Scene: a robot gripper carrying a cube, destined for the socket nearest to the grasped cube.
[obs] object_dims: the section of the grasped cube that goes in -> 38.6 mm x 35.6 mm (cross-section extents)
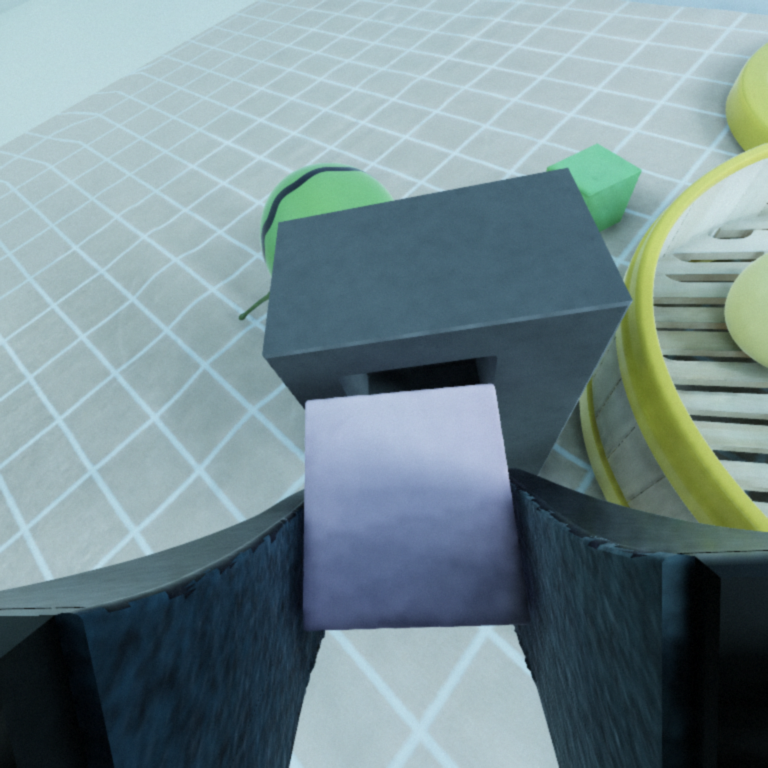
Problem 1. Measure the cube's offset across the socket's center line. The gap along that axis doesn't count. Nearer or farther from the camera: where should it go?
farther
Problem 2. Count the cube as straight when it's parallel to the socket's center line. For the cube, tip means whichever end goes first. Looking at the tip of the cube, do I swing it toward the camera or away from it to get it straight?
Away
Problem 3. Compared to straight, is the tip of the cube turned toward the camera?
Yes
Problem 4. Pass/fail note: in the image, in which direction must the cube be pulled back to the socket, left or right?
Right
